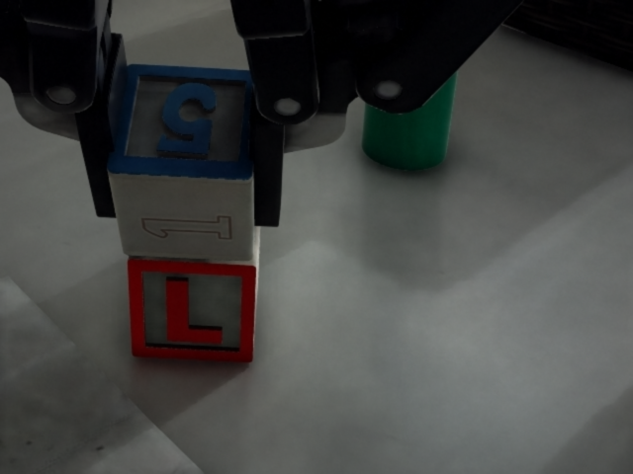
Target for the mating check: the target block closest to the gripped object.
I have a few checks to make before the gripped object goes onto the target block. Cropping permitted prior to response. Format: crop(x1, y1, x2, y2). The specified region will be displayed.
crop(40, 20, 380, 360)
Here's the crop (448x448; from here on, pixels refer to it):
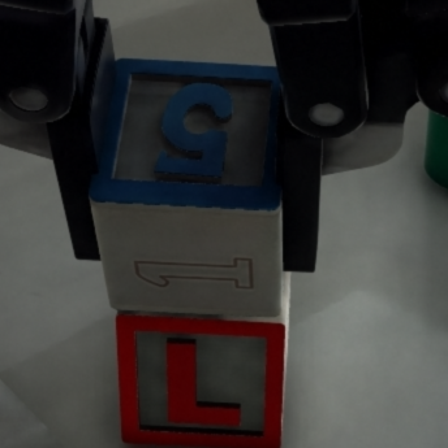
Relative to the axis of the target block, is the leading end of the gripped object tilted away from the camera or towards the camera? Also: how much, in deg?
away, 21°
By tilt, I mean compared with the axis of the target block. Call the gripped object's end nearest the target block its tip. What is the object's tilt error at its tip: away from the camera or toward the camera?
The tip is off by 21° away from the camera.
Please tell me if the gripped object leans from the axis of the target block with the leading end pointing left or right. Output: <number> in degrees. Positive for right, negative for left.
3
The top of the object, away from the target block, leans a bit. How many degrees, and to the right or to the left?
3° to the left
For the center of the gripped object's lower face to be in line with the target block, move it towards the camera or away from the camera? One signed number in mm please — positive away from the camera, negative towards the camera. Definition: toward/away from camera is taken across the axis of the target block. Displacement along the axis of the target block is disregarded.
3
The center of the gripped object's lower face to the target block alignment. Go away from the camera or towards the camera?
away
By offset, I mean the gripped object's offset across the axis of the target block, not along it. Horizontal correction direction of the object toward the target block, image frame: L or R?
R
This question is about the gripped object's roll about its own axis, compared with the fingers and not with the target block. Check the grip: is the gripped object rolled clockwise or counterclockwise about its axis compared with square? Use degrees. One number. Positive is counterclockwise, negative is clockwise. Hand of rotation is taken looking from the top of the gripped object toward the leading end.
0
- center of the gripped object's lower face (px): (203, 243)
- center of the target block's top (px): (208, 270)
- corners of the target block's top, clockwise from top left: (137, 222), (292, 231), (286, 323), (114, 315)
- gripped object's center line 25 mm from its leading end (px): (195, 151)
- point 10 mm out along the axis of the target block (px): (208, 223)
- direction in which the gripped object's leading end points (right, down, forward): [-0.05, 0.56, 0.82]
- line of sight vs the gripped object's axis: 36°
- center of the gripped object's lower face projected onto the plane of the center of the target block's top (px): (203, 280)
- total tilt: 21°
